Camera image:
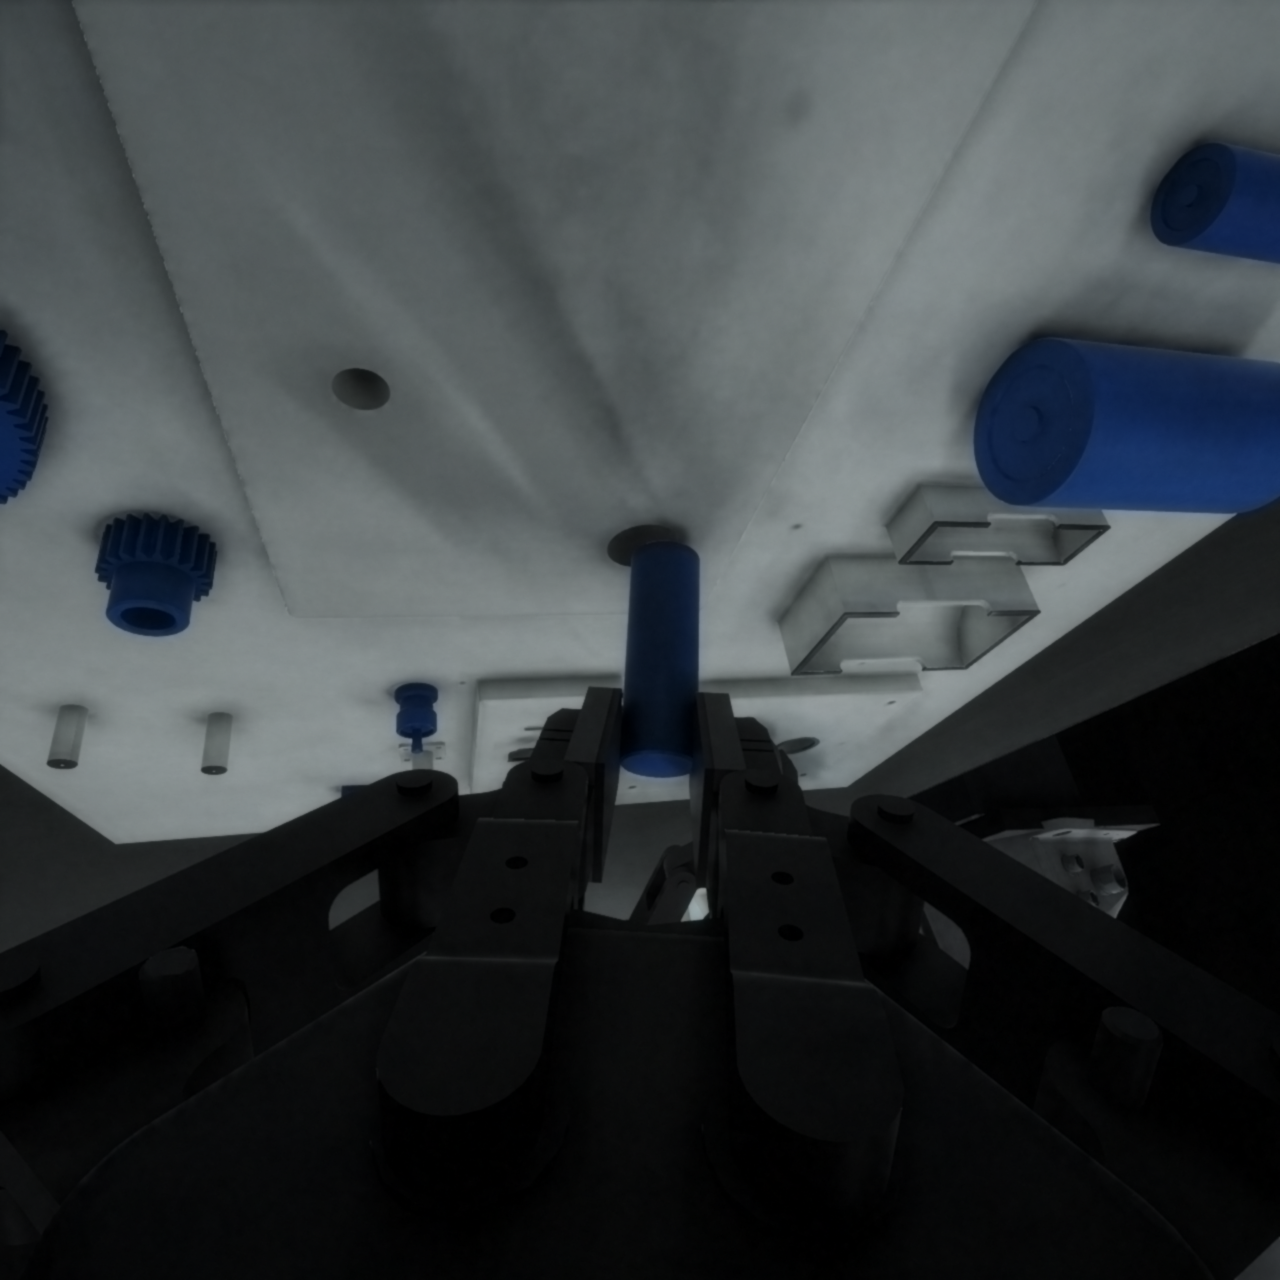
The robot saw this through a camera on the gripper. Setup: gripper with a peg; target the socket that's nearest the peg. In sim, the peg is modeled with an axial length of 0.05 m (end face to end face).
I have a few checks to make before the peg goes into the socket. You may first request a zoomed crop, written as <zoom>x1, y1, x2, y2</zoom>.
<zoom>510, 420, 840, 750</zoom>
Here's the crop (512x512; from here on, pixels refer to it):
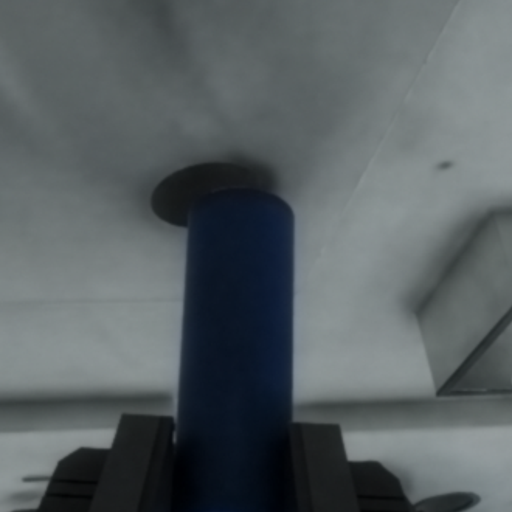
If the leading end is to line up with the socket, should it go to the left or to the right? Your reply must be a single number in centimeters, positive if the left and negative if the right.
0.47
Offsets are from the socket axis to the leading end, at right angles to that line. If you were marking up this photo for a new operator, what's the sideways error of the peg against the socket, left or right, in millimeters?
Right, 4.7 mm
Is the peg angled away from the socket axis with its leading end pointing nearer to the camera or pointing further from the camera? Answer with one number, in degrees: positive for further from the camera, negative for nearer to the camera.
1
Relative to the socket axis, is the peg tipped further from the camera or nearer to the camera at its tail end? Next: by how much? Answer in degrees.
nearer, 1°
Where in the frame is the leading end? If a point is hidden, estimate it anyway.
(241, 215)
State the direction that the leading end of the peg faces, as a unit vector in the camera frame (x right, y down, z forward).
[0.05, -0.88, 0.46]
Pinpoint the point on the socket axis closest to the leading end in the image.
(210, 219)
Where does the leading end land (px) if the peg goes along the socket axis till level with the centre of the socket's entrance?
(237, 193)
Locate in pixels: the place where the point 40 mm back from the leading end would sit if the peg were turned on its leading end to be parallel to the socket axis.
(288, 461)
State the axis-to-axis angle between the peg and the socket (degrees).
11°
